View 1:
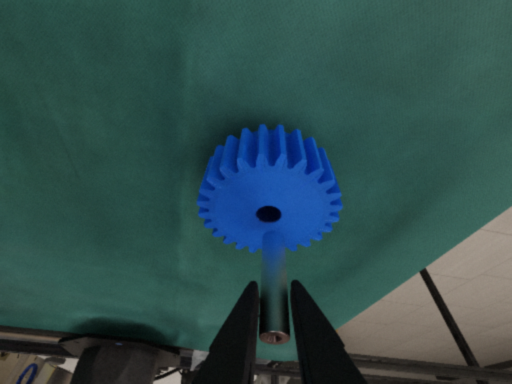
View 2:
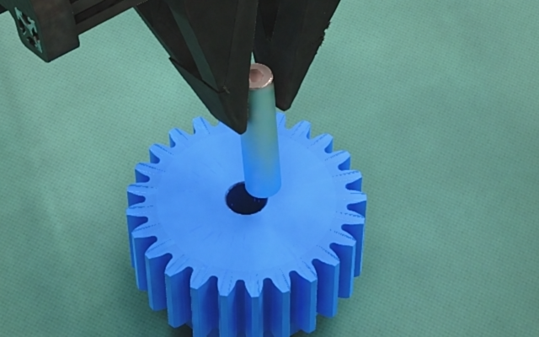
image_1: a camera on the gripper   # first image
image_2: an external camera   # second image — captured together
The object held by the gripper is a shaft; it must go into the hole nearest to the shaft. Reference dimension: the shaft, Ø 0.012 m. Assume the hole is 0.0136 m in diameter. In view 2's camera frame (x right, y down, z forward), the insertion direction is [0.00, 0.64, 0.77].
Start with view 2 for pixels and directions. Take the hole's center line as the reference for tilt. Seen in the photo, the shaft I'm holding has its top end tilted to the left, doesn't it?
Yes
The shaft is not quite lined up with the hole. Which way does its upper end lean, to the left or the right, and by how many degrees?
To the left, 3°
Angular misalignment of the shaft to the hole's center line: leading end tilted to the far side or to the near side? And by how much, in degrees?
near side, 3°
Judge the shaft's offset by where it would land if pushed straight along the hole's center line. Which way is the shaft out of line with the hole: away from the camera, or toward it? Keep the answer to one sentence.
It is out of line toward the camera.
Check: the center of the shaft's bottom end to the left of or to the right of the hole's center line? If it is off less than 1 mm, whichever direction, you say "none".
right
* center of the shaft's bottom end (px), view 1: (273, 237)
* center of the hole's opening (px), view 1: (268, 214)
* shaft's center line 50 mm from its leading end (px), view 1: (274, 338)
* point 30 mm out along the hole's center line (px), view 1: (268, 262)
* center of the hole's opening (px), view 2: (246, 198)
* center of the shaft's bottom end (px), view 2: (263, 185)
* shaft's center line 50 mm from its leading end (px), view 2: (253, 75)
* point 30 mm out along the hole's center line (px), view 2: (245, 139)
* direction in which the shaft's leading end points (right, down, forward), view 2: [0.06, 0.68, 0.73]
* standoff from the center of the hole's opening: 10.9 mm
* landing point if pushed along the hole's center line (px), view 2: (263, 206)
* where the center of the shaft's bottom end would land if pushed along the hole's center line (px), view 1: (273, 222)
